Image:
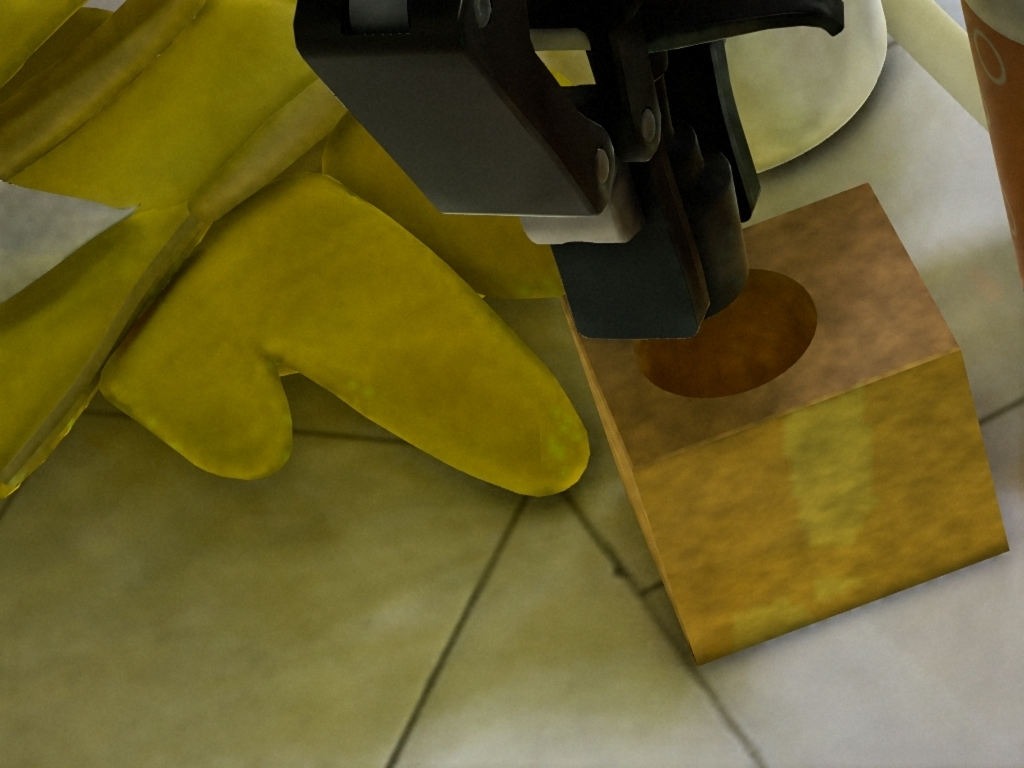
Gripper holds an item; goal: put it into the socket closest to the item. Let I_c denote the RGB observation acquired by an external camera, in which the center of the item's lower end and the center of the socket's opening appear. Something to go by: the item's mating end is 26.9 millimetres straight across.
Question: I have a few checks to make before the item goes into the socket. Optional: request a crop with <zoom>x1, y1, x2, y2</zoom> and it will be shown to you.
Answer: <zoom>490, 90, 910, 510</zoom>
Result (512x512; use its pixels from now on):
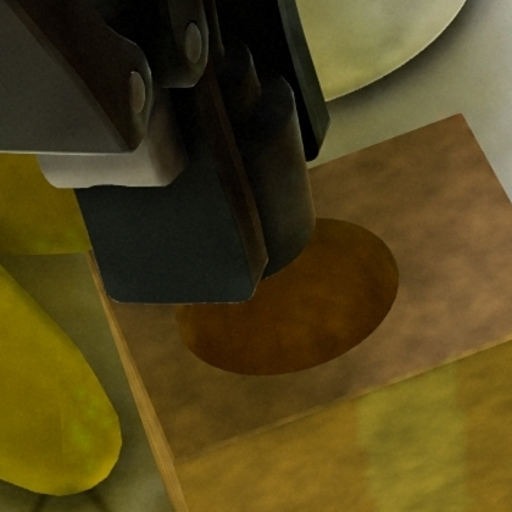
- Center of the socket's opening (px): [286, 295]
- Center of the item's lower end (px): [220, 232]
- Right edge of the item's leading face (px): [315, 210]
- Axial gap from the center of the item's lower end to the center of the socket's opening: 16 mm
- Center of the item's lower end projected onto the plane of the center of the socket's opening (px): [246, 317]

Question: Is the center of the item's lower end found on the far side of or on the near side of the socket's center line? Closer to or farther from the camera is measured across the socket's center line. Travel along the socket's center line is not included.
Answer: Near side

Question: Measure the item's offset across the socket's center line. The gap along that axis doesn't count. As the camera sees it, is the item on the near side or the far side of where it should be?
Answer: the near side

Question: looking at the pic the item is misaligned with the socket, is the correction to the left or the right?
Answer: to the right

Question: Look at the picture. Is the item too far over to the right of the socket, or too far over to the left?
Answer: left

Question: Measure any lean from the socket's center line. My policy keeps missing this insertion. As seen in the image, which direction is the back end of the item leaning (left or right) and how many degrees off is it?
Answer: Right, 4.9 degrees

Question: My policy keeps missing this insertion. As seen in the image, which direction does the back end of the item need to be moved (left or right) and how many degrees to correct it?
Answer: Left, 4.9 degrees
